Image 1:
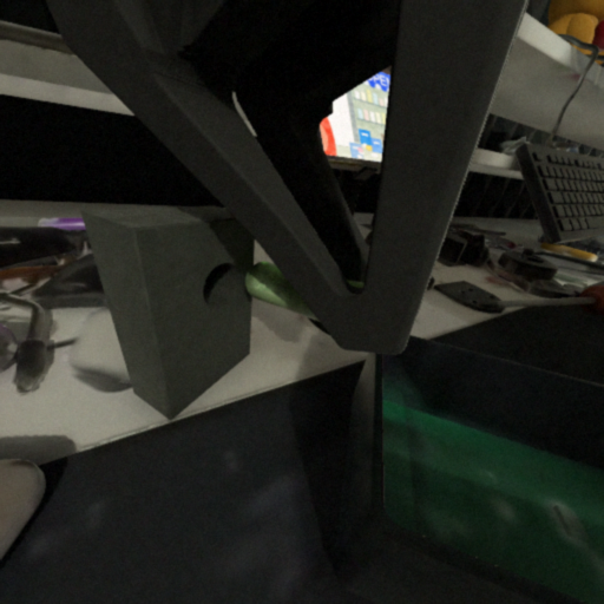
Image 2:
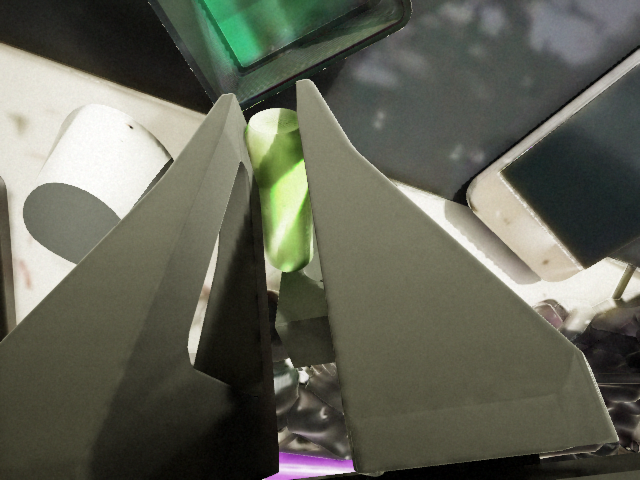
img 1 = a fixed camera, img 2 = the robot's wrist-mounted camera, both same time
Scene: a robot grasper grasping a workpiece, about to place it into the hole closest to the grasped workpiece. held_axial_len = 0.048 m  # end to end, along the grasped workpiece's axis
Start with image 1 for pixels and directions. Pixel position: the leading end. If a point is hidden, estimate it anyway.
(257, 278)
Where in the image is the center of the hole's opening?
(223, 285)
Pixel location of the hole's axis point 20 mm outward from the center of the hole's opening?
(273, 305)
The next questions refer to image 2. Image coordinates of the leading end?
(289, 260)
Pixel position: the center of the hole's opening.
(330, 264)
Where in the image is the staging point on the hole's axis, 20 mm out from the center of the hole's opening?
(313, 211)
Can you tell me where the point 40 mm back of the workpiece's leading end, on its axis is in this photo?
(279, 149)
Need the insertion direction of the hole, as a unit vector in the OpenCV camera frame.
[0.24, 0.77, 0.59]
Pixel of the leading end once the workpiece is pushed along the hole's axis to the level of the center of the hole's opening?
(294, 272)
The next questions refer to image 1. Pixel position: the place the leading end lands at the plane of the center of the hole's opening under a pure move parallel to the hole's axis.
(246, 274)
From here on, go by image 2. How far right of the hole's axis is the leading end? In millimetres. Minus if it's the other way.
-11.3
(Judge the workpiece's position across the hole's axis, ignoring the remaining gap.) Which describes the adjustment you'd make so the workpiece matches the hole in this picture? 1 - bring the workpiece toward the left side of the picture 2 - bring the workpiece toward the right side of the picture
2
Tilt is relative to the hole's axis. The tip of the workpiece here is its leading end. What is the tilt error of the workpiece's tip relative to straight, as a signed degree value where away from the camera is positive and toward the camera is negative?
+13.5°
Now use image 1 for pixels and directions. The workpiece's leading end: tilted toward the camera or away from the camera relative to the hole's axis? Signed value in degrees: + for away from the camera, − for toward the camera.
17.2
